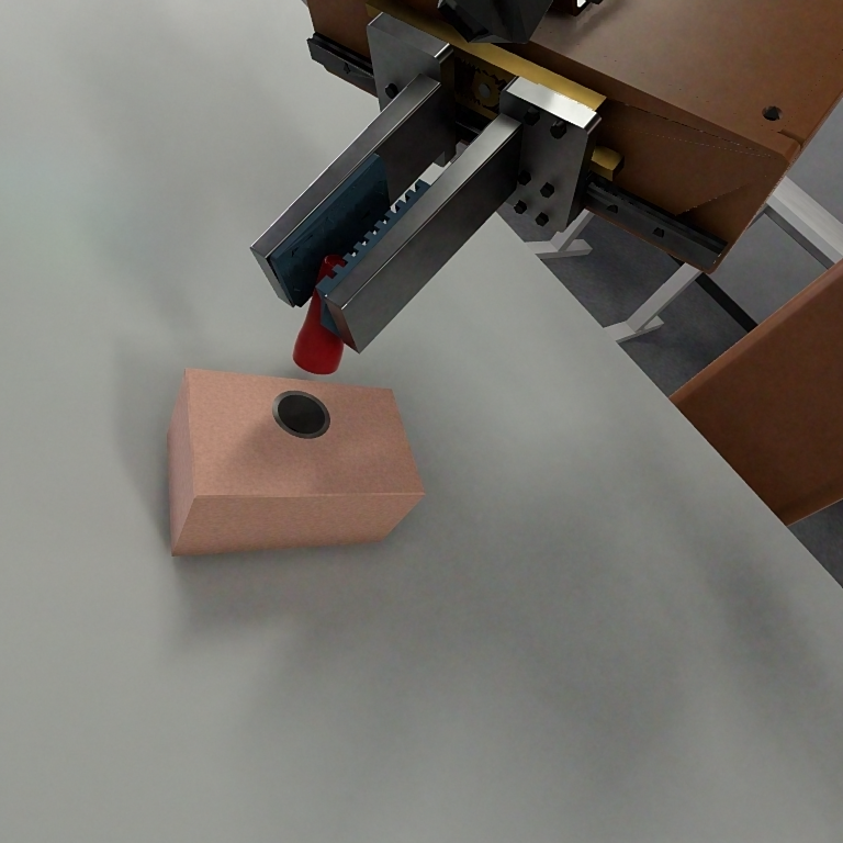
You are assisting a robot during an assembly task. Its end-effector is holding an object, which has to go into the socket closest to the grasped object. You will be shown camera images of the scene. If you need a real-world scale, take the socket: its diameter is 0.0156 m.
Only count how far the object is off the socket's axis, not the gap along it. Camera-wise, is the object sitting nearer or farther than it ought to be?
farther

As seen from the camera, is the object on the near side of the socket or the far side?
far

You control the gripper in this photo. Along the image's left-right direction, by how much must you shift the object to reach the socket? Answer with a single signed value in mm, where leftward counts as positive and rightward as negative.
-4 mm

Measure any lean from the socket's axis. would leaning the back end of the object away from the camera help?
no

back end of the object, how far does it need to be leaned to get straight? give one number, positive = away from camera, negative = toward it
-8°

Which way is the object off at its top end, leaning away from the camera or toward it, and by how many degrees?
Away from the camera, 8°

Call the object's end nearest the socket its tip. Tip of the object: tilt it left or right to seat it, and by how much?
Left by 10°

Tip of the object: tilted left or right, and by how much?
Right by 10°

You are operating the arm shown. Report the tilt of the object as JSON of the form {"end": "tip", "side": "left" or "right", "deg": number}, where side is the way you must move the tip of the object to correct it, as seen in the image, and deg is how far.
{"end": "tip", "side": "left", "deg": 10}
